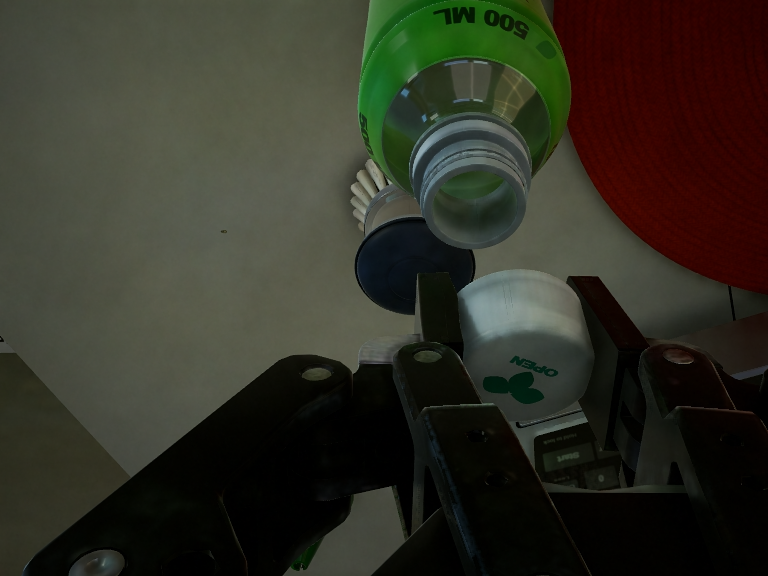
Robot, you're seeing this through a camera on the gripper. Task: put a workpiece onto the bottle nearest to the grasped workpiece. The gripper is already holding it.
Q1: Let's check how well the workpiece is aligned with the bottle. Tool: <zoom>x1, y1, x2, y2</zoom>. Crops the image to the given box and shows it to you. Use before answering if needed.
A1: <zoom>320, 80, 710, 470</zoom>
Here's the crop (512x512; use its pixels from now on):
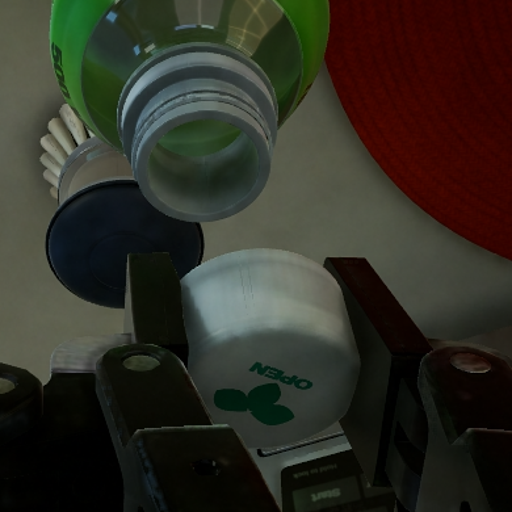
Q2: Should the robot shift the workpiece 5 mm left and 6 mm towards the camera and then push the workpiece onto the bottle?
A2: No. Tilt the workpiece's back end 5° towards the camera, pivoting on its leading end. Then make that move, and push it straight on.
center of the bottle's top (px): (203, 169)
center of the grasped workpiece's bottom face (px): (251, 312)
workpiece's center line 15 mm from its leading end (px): (263, 382)
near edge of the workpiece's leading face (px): (243, 245)
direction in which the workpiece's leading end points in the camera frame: [-0.01, -0.68, 0.73]
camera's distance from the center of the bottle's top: 19.2 cm
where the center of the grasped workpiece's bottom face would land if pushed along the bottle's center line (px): (233, 193)
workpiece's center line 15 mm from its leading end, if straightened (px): (260, 377)
